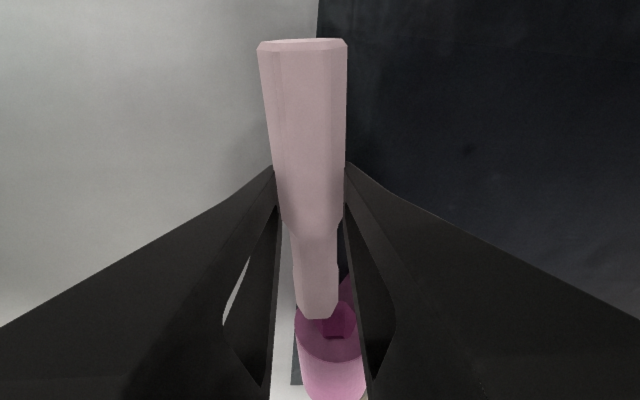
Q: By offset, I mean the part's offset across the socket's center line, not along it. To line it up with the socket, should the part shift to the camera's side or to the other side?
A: the camera's side

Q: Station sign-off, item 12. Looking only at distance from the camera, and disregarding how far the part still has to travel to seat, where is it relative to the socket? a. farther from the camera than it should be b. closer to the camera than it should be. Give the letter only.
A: a

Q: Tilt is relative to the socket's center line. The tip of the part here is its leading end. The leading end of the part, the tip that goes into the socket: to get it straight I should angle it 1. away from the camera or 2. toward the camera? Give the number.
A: 1

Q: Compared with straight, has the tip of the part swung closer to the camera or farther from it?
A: closer

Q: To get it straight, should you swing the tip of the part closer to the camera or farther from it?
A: farther

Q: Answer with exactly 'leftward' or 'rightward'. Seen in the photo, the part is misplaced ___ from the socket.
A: leftward

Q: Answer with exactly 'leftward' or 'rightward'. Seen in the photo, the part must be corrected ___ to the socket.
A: rightward
